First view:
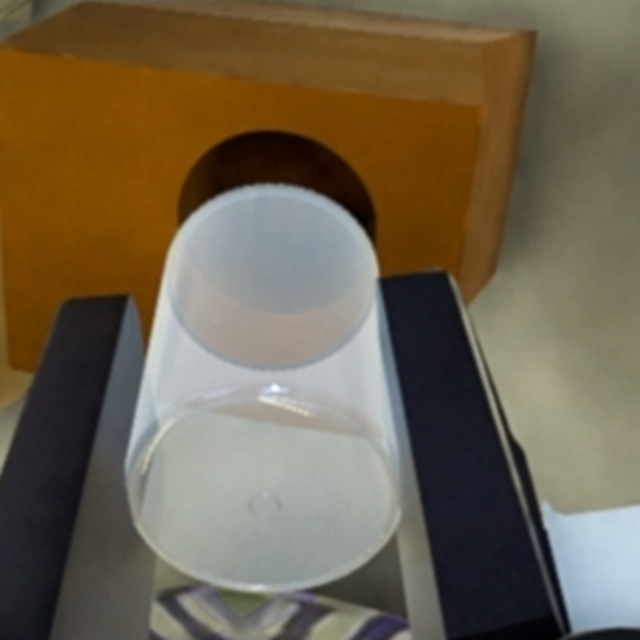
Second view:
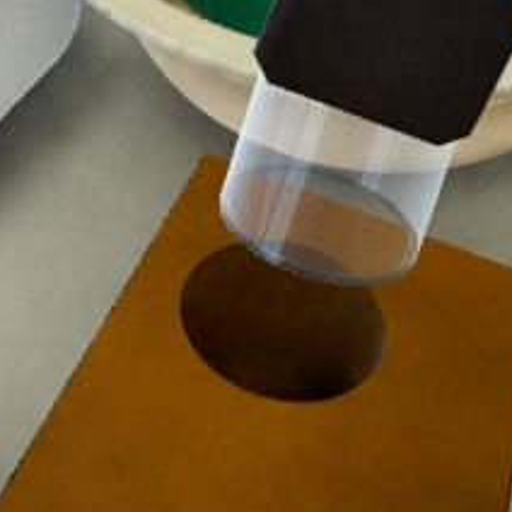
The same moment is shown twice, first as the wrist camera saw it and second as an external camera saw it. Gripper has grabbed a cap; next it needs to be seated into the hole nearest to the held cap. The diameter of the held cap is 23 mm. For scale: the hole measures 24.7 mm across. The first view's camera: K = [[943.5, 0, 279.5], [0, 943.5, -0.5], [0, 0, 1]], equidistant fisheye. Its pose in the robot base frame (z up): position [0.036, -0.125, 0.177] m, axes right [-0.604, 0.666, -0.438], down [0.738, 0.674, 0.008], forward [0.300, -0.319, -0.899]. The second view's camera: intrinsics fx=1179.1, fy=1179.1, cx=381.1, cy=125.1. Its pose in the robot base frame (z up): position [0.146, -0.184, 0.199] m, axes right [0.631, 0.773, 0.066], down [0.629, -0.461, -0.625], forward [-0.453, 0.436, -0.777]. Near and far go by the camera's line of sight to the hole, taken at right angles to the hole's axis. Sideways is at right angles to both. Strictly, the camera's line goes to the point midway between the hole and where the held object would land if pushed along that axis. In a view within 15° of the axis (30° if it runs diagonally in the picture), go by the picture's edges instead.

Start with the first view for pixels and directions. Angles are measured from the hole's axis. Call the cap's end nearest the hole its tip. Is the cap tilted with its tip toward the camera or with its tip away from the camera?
It's tilted 5° with its tip away from the camera.

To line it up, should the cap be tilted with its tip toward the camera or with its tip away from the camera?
Tilt it 5° with its tip toward the camera.

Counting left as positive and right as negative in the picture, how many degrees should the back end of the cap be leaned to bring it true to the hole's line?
10°

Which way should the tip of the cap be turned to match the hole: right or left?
Right

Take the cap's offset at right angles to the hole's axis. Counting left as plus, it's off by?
-2.4 mm

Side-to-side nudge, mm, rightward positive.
-2.4 mm

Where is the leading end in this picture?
[271, 282]

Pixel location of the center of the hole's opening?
[275, 226]

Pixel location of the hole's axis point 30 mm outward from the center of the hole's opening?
[209, 355]

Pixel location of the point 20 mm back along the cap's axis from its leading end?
[268, 383]

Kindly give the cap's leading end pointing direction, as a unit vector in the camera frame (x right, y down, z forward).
[0.01, -0.18, 0.98]

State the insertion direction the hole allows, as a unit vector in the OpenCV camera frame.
[0.20, -0.19, 0.96]

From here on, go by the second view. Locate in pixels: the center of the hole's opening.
[284, 315]

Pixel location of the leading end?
[320, 222]

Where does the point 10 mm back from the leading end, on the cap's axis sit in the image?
[345, 146]

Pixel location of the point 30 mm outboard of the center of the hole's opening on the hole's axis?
[351, 123]

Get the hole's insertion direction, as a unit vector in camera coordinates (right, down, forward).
[-0.28, 0.75, 0.60]

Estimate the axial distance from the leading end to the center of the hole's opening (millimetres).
13.6

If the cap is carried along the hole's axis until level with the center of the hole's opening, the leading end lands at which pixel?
[292, 302]

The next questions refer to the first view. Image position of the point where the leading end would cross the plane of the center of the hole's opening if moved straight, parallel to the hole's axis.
[294, 230]
